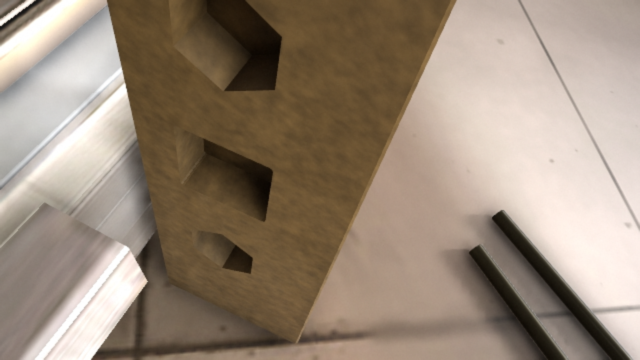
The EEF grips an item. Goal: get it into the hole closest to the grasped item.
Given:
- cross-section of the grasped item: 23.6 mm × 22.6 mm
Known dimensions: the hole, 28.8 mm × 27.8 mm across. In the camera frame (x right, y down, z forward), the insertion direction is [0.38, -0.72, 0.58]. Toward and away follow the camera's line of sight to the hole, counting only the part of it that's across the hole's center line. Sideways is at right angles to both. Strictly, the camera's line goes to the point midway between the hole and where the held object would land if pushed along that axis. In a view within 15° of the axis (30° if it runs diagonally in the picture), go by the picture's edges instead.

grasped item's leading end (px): [98, 244]
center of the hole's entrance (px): [222, 177]
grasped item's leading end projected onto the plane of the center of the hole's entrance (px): [173, 150]
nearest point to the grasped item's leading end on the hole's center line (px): [155, 274]

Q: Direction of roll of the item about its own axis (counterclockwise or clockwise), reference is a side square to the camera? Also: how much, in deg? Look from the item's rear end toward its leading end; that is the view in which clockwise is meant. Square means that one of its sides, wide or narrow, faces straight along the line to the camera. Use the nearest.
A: counterclockwise, 27°

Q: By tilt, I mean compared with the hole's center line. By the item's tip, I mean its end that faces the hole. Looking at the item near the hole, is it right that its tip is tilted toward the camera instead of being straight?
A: Yes

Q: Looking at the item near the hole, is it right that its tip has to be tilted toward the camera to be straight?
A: No

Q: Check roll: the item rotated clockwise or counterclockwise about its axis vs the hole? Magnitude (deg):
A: counterclockwise, 2°

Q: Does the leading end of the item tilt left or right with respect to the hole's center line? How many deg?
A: right, 1°
